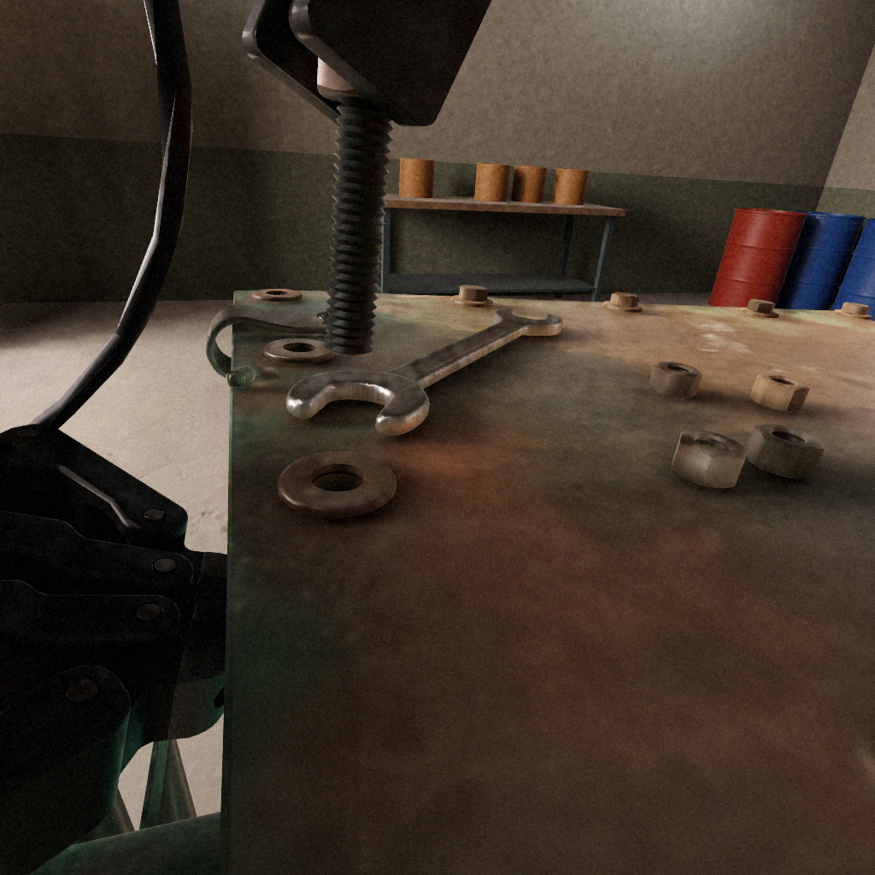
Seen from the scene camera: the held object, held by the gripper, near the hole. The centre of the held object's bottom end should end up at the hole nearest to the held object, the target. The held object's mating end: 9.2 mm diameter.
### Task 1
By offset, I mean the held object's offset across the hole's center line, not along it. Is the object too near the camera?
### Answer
No
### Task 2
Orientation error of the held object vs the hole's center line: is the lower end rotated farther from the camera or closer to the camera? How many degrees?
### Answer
1 degree closer
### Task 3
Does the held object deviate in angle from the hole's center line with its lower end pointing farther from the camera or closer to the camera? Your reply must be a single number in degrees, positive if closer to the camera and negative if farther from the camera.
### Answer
1
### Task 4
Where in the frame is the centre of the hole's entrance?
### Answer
(338, 477)
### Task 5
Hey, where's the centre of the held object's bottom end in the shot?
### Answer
(348, 350)
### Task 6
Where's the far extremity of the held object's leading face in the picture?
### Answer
(348, 344)
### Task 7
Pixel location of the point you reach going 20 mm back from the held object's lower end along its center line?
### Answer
(356, 237)
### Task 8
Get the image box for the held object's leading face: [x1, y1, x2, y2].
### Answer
[323, 344, 372, 358]
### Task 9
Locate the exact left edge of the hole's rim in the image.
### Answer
(310, 477)
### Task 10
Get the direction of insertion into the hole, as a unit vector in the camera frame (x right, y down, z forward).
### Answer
[-0.10, 0.90, 0.43]
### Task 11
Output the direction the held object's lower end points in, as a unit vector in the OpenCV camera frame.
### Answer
[-0.14, 0.90, 0.40]
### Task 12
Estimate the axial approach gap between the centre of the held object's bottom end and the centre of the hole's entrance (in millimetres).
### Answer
26.8
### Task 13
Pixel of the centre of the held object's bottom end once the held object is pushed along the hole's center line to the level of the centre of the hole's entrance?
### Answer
(344, 475)
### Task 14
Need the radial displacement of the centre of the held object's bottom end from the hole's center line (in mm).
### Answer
1.7
